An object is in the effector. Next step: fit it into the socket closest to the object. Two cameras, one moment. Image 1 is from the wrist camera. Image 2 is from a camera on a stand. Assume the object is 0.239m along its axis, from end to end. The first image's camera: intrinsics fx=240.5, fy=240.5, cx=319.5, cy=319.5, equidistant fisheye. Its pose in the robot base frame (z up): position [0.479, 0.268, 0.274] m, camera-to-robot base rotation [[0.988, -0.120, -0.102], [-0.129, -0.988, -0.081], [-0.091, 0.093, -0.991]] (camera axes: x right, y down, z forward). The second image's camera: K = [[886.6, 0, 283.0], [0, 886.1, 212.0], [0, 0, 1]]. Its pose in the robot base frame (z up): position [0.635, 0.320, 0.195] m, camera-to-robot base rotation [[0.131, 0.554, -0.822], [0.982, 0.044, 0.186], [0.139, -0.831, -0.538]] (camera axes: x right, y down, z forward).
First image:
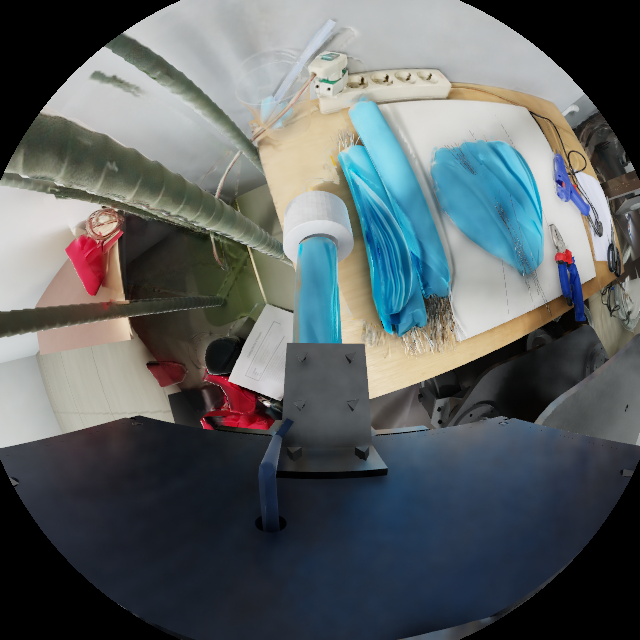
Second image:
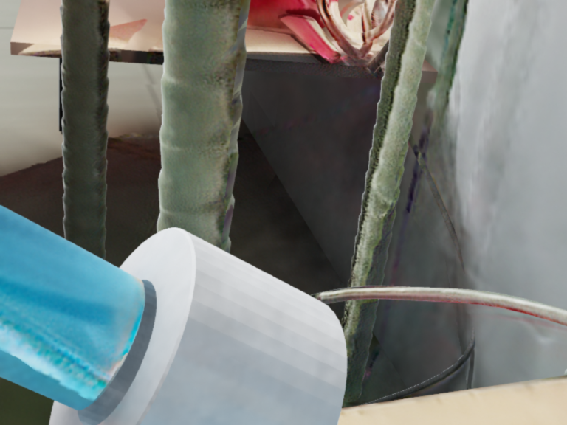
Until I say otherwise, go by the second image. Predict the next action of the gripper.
Swing the object's rear end 3 degrees to the near side, pivoting on its leading end. Move the object 1.2 mm toward the bottom of the picture and 1.1 mm to the near side. Then slide it straight in.
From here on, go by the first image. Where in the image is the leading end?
(317, 247)
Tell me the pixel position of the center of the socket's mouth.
(318, 246)
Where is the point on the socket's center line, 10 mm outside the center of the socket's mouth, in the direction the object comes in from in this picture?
(319, 254)
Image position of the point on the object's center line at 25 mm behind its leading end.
(317, 268)
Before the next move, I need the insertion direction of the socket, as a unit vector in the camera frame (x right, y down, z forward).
[-0.07, -0.91, 0.41]
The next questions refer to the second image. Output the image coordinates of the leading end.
(112, 344)
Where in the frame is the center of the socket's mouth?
(115, 350)
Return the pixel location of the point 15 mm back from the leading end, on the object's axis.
(59, 319)
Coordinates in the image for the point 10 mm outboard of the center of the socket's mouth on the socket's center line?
(80, 335)
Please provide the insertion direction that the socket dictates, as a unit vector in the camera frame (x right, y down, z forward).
[0.79, 0.44, 0.43]
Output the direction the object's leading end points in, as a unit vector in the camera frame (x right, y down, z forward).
[0.80, 0.47, 0.37]
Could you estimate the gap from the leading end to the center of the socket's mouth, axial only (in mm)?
1.2
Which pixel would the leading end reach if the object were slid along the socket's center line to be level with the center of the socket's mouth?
(116, 345)
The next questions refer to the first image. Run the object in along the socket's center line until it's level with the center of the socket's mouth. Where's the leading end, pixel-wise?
(317, 246)
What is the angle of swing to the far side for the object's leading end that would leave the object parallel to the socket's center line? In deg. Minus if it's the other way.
1
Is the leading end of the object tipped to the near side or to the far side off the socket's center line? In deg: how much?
1 degree to the near side
